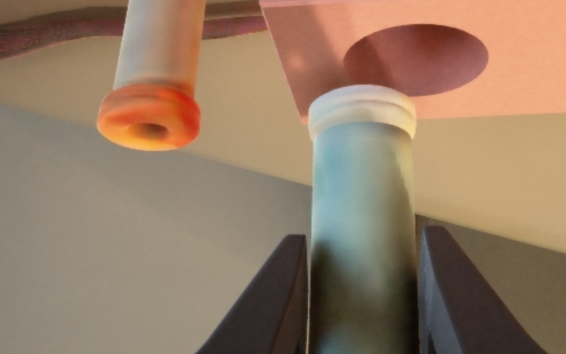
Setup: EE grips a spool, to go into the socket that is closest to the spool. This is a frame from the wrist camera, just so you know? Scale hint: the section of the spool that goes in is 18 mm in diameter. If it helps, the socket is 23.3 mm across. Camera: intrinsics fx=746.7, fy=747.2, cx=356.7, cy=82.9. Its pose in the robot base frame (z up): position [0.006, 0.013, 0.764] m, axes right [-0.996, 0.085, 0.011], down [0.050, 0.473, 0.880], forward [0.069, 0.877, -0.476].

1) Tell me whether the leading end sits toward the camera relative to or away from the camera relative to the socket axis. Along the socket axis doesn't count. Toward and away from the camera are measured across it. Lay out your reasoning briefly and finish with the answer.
Leading end at [362, 106], socket at [415, 63]
Gap along the axis ≈ 2.8 mm
Pushed straight in, it lands at [361, 91]
Its miss has a component of 26.4 px away from the camera
Scale that way ≈ 2.9 px/mm
Offset = 26.4 / 2.9 = 9.1 mm
=> Away
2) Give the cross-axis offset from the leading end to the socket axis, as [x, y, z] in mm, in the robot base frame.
[-9.3, -8.8, 0.0]
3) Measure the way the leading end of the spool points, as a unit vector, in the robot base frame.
[-0.01, 0.00, -1.00]
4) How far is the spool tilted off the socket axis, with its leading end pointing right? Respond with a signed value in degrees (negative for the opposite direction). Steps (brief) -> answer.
Leading end at [362, 106]
30 mm back along its center line: [363, 284]
If it were straight, that would be at [364, 284]
The difference has a component of 1.7 px left
At about 6.63 px/mm, that's 1.7 / 6.63 = 0.3 mm
Its tail end leans asin(0.3 / 30) = 1° that way, so its leading end points right
=> 1
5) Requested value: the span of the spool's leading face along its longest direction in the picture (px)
106 px
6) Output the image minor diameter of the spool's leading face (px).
47 px
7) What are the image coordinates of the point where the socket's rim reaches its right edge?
[488, 60]
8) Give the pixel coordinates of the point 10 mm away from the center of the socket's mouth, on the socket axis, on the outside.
[418, 119]
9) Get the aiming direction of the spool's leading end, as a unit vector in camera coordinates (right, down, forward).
[0.00, -0.88, 0.47]
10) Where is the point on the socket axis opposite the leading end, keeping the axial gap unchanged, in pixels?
[416, 78]
